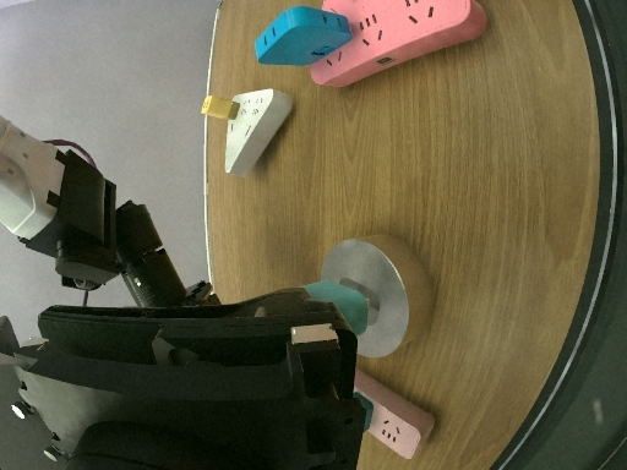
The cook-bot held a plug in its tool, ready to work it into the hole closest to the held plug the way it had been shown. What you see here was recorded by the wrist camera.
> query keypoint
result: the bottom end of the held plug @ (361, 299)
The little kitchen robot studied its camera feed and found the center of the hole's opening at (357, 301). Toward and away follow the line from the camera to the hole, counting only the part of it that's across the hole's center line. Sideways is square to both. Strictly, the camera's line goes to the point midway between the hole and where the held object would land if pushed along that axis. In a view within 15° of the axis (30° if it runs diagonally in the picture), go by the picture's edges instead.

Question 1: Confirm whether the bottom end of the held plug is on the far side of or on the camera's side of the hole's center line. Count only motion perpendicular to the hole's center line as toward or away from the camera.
camera's side

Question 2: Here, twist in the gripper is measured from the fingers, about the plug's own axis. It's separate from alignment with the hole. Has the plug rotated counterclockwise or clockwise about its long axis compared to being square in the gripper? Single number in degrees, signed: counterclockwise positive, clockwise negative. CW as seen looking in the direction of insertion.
0.9

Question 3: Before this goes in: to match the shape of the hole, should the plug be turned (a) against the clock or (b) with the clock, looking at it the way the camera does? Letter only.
b

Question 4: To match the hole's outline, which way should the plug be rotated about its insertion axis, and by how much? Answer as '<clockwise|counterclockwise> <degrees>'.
clockwise 5.6

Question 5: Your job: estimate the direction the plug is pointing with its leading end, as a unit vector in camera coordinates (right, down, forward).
[0.82, -0.11, 0.56]

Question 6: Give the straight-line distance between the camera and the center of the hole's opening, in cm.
20.5 cm

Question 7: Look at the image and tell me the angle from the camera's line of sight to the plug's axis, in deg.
48.9°

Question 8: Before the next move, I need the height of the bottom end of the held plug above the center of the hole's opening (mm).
14.6 mm

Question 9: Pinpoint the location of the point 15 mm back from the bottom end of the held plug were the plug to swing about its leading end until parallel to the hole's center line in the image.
(344, 305)

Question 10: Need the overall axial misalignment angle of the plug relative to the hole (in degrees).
0.7°
